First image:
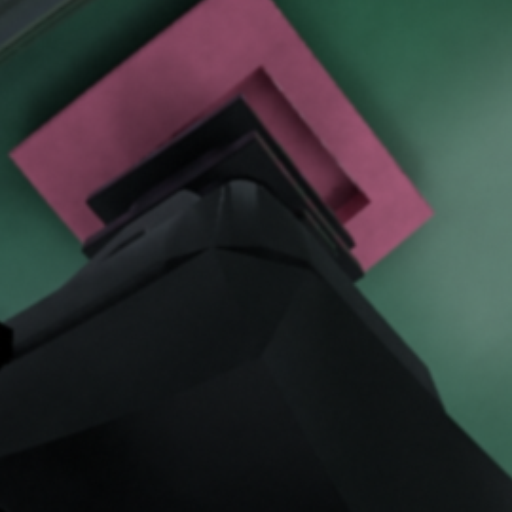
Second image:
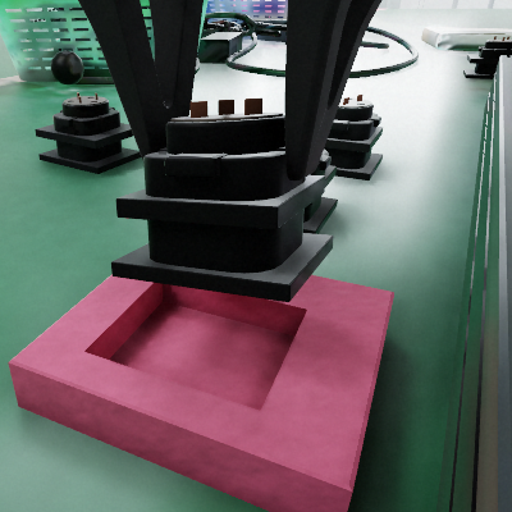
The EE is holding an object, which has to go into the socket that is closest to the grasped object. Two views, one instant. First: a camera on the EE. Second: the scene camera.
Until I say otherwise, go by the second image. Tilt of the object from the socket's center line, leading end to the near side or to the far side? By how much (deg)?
11° to the near side

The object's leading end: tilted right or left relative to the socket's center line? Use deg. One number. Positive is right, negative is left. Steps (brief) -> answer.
Leading end at [227, 262]
30 mm back along its center line: [226, 141]
If it were straight, that would be at [233, 145]
The difference has a component of 6.8 px left
At about 4.37 px/mm, that's 6.8 / 4.37 = 1.6 mm
Its tail end leans asin(1.6 / 30) = 3° that way, so its leading end points right
Final answer: 3

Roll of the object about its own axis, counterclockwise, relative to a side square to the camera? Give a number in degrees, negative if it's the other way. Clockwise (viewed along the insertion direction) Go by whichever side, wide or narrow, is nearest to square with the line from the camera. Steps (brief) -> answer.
Across its leading end, its midline runs from [153, 253] to [314, 272]
Square to the camera, that would run from [142, 263] to [315, 261]
So it's rolled about 23° clockwise
Final answer: -23

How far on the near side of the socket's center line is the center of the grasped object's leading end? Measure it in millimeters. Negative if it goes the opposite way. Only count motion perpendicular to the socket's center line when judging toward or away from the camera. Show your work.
The second image: leading end at [227, 262], socket at [201, 329]
The first image: leading end at [223, 220], socket at [251, 189]
Let g be the gap along the axis, d the offset away from the second image's camera, and s the offset to the right in the second image
s ≈ 6.0 mm
In the second image it looks 17.4 mm out along the axis: 0.8 g + 0.59 d - 0.02 s = 17.4
In the first image it looks -8.4 mm across the axis (right is positive): -0.8 d - 0.6 s = -8.4
Solving: g = 17.5 mm, d = 6.0 mm
Final answer: -6.0

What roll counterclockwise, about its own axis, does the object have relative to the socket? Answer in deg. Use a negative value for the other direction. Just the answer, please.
-2

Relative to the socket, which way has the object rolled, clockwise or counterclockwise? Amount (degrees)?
2° clockwise
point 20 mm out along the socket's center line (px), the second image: [203, 263]
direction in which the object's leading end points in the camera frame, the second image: [0.05, 0.94, 0.34]
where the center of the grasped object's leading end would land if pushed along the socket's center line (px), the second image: [224, 317]
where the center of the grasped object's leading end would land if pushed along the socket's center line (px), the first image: [217, 198]

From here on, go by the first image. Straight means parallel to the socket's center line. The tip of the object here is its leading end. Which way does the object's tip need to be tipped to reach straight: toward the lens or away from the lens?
Away from the lens, by 9°.

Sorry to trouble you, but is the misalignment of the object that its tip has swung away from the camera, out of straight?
No
